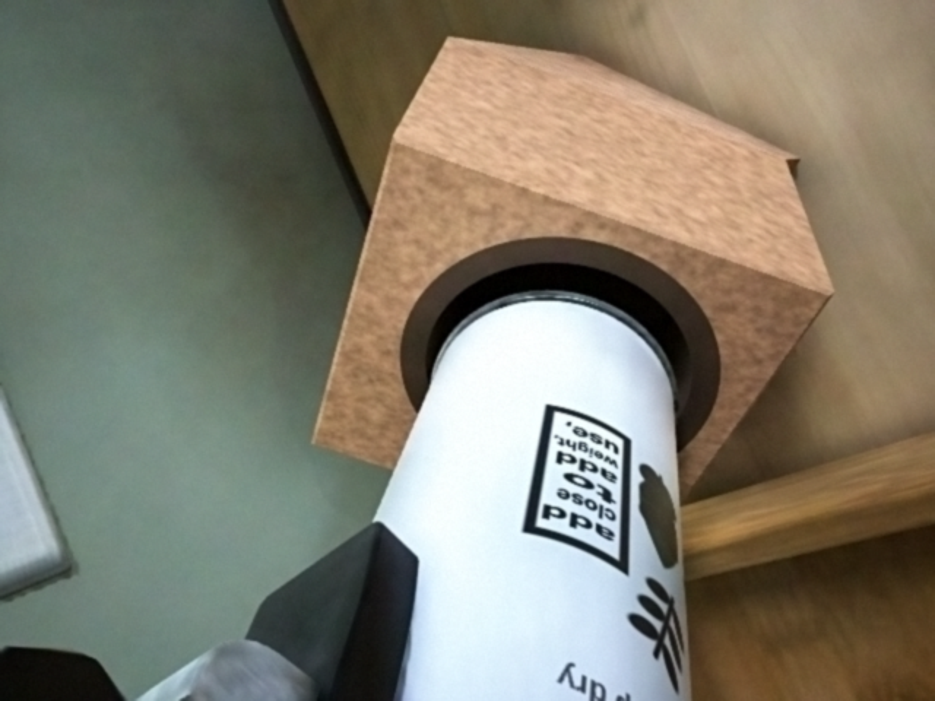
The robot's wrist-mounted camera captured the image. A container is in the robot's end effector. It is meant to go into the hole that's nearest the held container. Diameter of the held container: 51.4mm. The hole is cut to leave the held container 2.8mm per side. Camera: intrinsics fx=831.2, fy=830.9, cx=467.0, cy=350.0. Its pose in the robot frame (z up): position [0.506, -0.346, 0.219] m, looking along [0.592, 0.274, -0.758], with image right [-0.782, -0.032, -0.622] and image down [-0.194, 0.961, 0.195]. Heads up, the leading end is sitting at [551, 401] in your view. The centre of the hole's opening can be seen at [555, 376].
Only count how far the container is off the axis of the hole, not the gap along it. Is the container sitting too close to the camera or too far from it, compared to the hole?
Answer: Too far
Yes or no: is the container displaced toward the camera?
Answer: No
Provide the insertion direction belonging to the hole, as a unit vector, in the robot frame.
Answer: [0.47, -0.36, -0.81]
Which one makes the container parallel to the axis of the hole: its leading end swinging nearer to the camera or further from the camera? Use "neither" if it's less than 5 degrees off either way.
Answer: nearer
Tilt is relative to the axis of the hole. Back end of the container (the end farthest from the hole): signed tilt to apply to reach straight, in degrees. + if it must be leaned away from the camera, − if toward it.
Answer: 8°
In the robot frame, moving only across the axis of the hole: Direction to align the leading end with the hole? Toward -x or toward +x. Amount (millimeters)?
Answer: -x, 0.4 mm
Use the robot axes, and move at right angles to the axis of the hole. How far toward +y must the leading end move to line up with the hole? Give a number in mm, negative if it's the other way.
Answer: -0.9
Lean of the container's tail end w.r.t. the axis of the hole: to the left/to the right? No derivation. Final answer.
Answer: left
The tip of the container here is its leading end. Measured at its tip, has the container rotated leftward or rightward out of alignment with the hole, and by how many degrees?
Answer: Rightward, 2°
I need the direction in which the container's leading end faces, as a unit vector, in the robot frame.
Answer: [0.46, -0.23, -0.86]
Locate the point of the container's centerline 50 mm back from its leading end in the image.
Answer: [522, 570]
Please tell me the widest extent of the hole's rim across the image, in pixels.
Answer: 267 px
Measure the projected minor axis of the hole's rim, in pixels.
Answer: 207 px
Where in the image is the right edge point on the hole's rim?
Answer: [690, 391]
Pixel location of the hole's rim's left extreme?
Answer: [425, 363]
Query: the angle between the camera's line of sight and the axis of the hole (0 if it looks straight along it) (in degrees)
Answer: 39 degrees
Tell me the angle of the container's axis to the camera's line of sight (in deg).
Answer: 33 degrees
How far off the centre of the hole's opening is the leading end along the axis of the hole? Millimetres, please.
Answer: 7.1 mm
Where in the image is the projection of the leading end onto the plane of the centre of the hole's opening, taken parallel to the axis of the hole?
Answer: [554, 380]
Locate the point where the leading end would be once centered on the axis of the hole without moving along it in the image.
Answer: [553, 398]
